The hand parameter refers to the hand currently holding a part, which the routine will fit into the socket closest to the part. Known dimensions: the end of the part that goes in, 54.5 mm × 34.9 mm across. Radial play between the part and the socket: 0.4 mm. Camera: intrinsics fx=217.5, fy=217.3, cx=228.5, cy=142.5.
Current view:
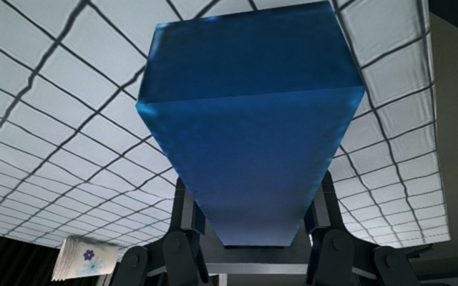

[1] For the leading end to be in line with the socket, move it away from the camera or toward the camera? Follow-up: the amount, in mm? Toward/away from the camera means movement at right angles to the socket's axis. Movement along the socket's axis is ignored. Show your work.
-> Leading end at (254, 223), socket at (252, 228)
Gap along the axis ≈ 19.0 mm
Pushed straight in, it lands at (255, 231)
Its miss has a component of 3.5 px toward the camera
Scale that way ≈ 1.1 px/mm
Offset = 3.5 / 1.1 = 3.2 mm
Final answer: 3.2 mm away

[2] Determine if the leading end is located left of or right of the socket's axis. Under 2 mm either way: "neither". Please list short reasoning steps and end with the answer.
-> Leading end at (254, 223), socket at (252, 228)
Gap along the axis ≈ 19.0 mm
Pushed straight in, it lands at (255, 231)
Its miss has a component of 3.0 px right
Scale that way ≈ 1.08 px/mm
Offset = 3.0 / 1.08 = 2.8 mm
Final answer: Right

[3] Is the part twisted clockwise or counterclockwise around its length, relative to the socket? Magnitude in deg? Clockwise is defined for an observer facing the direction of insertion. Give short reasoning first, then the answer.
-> Across its leading end, its midline runs from (223, 223) to (287, 223)
Matched to the socket, that would run from (223, 224) to (287, 223)
So it's rolled about 1° clockwise
Final answer: 1 deg clockwise

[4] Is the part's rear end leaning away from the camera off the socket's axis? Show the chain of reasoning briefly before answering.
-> Leading end at (254, 223)
50 mm back along its center line: (253, 202)
If it were straight, that would be at (252, 195)
The difference has a component of 7.0 px toward the camera
At about 1.36 px/mm, that's 7.0 / 1.36 = 5.1 mm
Its rear end leans asin(5.1 / 50) = 6° that way, so its leading end points away from the camera
Final answer: No

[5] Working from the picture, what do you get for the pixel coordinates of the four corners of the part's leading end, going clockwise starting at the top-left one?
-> (224, 204), (284, 203), (290, 246), (222, 245)

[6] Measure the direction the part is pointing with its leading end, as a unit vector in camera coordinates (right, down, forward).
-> [0.12, 0.58, 0.80]

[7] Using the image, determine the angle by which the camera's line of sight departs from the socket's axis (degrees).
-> 20

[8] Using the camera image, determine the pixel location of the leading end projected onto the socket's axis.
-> (251, 220)
